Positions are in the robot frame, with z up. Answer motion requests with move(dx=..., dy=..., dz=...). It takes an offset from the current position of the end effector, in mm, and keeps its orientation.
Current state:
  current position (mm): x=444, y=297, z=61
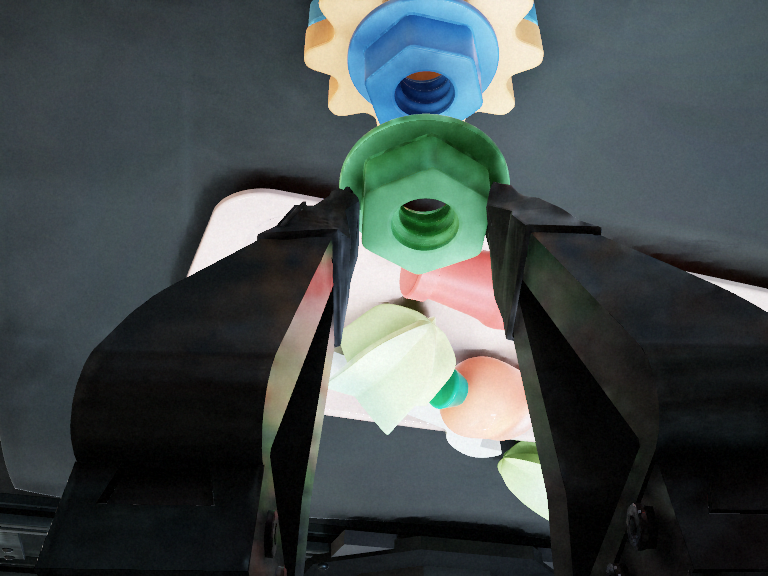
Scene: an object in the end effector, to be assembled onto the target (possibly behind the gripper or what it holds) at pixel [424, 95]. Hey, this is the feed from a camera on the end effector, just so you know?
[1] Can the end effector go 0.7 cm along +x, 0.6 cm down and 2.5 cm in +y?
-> move(dx=7, dy=25, dz=-6)
